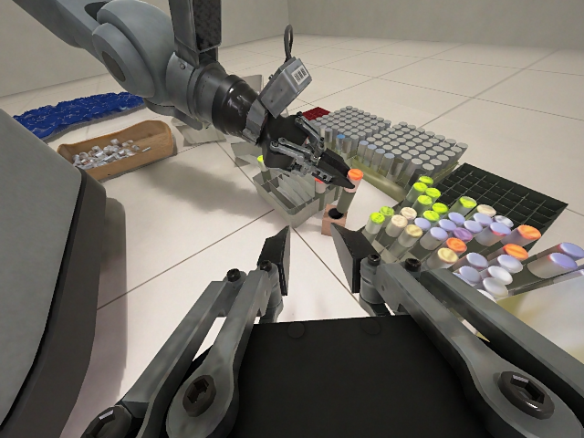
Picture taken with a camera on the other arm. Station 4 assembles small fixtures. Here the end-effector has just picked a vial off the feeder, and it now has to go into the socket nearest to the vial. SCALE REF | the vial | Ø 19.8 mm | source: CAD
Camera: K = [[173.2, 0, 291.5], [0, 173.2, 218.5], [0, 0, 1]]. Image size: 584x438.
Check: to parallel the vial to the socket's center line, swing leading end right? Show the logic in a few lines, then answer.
Leading end at (341, 209)
50 mm back along its center line: (350, 188)
If it were straight, that would be at (346, 186)
The difference has a component of 3.9 px right
At about 0.71 px/mm, that's 3.9 / 0.71 = 5.5 mm
Its top leans asin(5.5 / 50) = 6° that way, so its leading end points left
Answer: Yes
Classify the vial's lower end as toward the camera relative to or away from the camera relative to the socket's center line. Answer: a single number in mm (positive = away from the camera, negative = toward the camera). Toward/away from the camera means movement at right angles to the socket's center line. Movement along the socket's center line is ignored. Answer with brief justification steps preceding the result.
Leading end at (341, 209), socket at (335, 213)
Gap along the axis ≈ 2.6 mm
Pushed straight in, it lands at (341, 210)
Its miss has a component of 4.4 px away from the camera
Scale that way ≈ 0.45 px/mm
Offset = 4.4 / 0.45 = 9.8 mm
Answer: 9.8
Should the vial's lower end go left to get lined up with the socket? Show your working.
Leading end at (341, 209), socket at (335, 213)
Gap along the axis ≈ 2.6 mm
Pushed straight in, it lands at (341, 210)
Its miss has a component of 5.1 px right
Scale that way ≈ 0.61 px/mm
Offset = 5.1 / 0.61 = 8.4 mm
Answer: Yes
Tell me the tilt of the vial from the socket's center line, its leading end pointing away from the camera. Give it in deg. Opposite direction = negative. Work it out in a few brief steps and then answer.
If it were straight, the vial would be seen about 42° from end-on
It's seen about 40° from end-on
Its top leans 42 - 40 = 2° toward the camera, so its leading end points away from the camera
Answer: 2
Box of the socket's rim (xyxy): [328, 208, 343, 219]
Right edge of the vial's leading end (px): (347, 210)
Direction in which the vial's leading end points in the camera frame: [0.00, 0.56, 0.83]
